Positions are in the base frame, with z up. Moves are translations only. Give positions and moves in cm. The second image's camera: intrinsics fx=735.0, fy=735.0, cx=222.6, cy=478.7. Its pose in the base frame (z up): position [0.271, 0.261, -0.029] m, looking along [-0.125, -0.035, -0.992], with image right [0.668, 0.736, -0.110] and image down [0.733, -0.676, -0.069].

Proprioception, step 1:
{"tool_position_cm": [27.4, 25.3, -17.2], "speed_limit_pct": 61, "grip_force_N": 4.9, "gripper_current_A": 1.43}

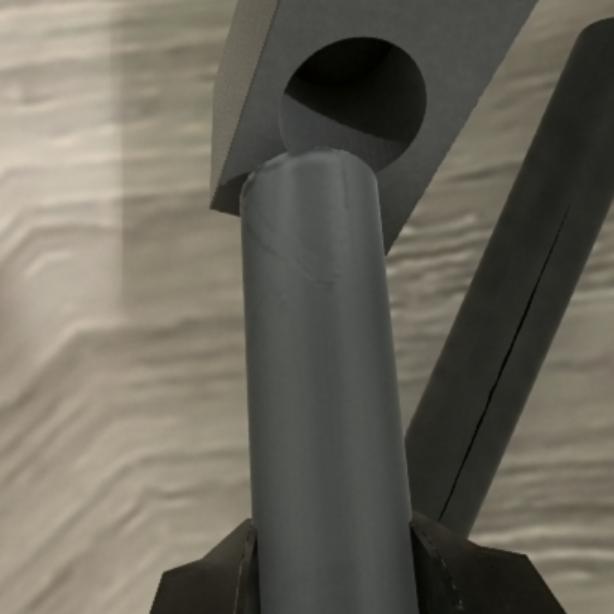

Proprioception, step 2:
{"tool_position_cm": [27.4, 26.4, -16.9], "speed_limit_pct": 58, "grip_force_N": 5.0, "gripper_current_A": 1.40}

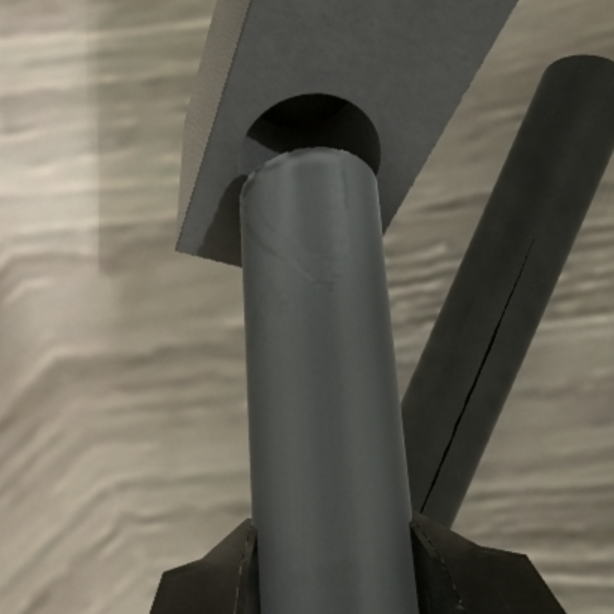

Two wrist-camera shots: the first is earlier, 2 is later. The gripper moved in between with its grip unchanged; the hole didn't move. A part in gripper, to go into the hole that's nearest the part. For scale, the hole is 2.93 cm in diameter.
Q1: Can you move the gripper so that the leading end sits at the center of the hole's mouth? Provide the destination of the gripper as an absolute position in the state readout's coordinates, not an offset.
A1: [26.9, 26.9, -16.9]
